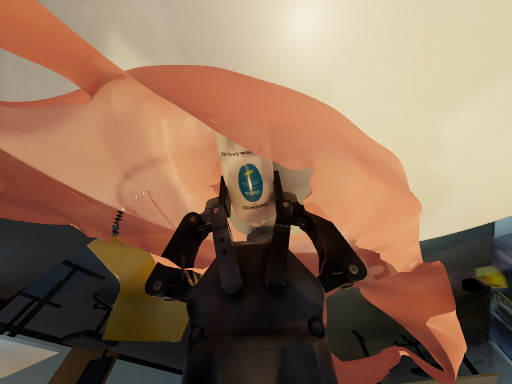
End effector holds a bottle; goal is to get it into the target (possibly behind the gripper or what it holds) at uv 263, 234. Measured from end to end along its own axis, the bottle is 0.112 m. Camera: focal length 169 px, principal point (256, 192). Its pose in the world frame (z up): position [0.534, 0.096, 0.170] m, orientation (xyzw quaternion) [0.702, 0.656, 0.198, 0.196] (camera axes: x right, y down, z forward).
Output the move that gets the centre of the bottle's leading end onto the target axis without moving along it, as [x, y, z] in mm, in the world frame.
[-0.1, 0.3, -2.0]

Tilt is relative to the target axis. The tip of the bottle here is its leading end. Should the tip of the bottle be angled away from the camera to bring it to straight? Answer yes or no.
no

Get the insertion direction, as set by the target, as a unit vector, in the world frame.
[0.97, 0.23, 0.00]

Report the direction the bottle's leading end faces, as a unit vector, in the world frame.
[0.99, 0.07, -0.12]

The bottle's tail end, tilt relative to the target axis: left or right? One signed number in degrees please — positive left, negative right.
-8

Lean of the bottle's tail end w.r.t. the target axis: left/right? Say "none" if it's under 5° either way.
right

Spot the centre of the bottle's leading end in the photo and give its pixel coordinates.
(257, 220)

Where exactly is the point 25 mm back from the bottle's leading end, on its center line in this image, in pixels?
(254, 205)

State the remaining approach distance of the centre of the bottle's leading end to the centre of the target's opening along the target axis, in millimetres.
26.2 mm

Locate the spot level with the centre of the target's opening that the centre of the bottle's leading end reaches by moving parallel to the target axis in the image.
(263, 235)

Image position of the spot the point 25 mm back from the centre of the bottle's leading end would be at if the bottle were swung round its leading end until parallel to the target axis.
(250, 204)

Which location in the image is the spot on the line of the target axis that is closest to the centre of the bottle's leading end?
(257, 219)
